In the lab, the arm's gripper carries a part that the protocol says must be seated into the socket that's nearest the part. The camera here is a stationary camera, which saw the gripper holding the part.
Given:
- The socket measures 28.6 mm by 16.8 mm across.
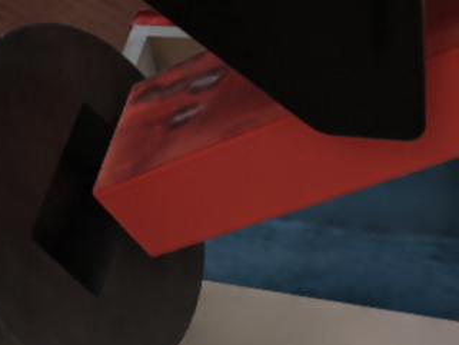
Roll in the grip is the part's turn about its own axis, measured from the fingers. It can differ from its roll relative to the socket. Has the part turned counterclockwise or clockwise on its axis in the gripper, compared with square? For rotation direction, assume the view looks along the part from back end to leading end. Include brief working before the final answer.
Across its leading end, its midline runs from x=108, y=135 to x=169, y=200
Square in the fingers, that would run from x=110, y=132 to x=168, y=203
So it's rolled about 6° counterclockwise
So: counterclockwise
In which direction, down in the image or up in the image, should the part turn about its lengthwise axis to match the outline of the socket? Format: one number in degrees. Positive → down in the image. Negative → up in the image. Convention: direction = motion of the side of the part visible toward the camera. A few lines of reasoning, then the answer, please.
Across its leading end, its midline runs from x=108, y=135 to x=169, y=200
Matched to the socket, that would run from x=107, y=138 to x=170, y=196
So it's rolled about 6° up in the image
So: 6
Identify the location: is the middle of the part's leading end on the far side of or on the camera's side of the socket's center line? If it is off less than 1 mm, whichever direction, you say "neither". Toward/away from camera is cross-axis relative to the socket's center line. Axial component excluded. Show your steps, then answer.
Leading end at x=139, y=168, socket at x=90, y=195
Gap along the axis ≈ 6.2 mm
Pushed straight in, it lands at x=110, y=175
Its miss has a component of 24.5 px away from the camera
Scale that way ≈ 3.96 px/mm
Offset = 24.5 / 3.96 = 6.2 mm
So: far side
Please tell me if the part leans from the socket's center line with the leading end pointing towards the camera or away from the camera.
towards
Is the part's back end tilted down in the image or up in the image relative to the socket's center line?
up
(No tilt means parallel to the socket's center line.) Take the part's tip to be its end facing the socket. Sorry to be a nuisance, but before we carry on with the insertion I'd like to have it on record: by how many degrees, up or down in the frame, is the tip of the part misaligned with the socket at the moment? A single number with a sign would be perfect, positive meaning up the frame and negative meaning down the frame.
-6°
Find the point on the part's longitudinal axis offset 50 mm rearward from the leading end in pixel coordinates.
x=439, y=44
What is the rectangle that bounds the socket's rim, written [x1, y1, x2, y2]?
[28, 98, 145, 300]
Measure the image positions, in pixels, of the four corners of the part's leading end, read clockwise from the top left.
x=129, y=83, x=185, y=145, x=150, y=262, x=86, y=194
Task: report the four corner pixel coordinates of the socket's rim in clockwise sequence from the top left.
x=83, y=98, x=145, y=160, x=98, y=300, x=28, y=236
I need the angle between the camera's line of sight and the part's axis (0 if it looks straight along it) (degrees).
56°
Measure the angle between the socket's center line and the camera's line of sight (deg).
49°
